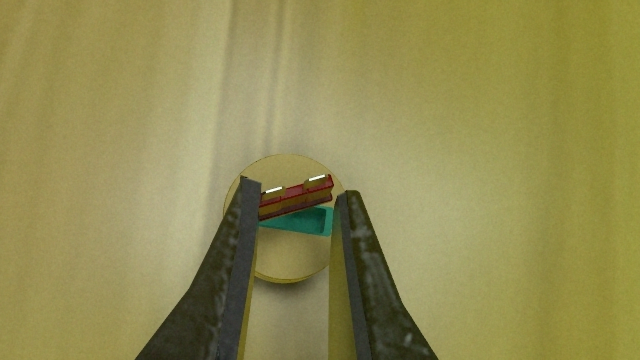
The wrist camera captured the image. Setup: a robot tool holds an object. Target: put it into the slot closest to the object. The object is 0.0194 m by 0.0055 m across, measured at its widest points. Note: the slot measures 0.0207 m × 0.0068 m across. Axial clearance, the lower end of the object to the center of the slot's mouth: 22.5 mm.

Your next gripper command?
Roll the object 25° clockwise, as seen from its top. Shift the object 1 mm right. Then push it straight in.

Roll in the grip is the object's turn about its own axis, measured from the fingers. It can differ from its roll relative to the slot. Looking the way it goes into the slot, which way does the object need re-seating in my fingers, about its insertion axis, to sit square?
Clockwise
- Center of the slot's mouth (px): (287, 215)
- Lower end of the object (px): (290, 201)
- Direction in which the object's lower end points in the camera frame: [-0.10, 0.23, 0.97]
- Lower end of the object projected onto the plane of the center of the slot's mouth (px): (285, 215)
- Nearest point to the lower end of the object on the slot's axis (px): (292, 201)
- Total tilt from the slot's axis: 2°
